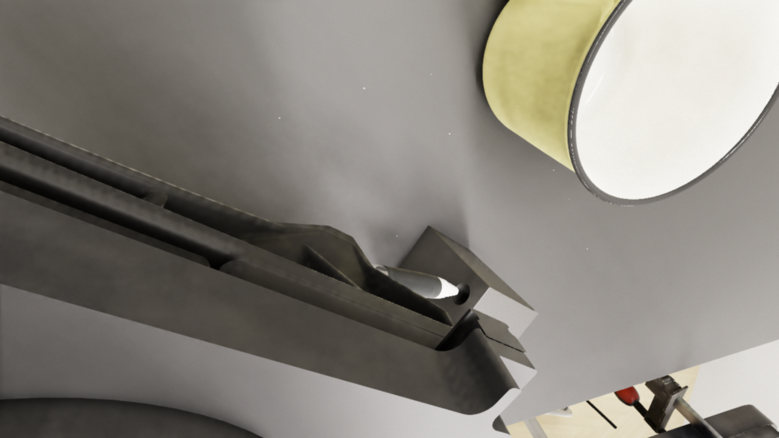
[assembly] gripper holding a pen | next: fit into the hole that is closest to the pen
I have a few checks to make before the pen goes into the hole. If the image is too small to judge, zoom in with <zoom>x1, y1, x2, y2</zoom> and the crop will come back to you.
<zoom>400, 240, 500, 340</zoom>
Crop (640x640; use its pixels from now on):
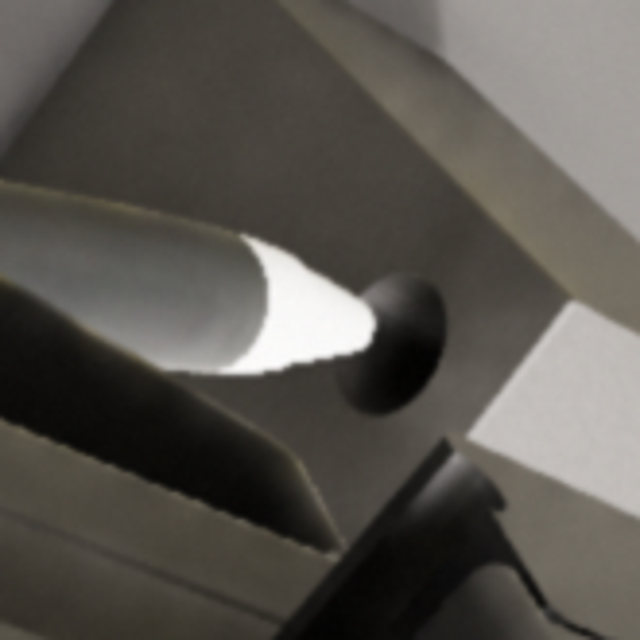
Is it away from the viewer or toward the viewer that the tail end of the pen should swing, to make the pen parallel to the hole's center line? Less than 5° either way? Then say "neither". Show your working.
If it were straight, the pen would be seen about 48° from end-on
It's seen about 35° from end-on
Its tail end leans 48 - 35 = 13° toward the viewer, so its leading end points away from the viewer
Answer: Away
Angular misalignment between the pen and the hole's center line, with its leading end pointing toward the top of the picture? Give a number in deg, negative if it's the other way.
10
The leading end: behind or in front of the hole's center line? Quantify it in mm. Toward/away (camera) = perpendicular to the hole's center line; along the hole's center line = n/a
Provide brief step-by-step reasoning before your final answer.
Leading end at (355, 325), hole at (389, 343)
Gap along the axis ≈ 6.5 mm
Pushed straight in, it lands at (410, 353)
Its miss has a component of 23.5 px toward the viewer
Scale that way ≈ 8.74 px/mm
Offset = 23.5 / 8.74 = 2.7 mm
Answer: 2.7 mm in front
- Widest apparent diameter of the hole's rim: 149 px
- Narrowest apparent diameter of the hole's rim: 103 px
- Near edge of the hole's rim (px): (437, 367)
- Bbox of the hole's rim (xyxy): [334, 273, 446, 416]
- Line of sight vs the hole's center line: 47°
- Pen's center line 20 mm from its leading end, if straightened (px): (173, 234)
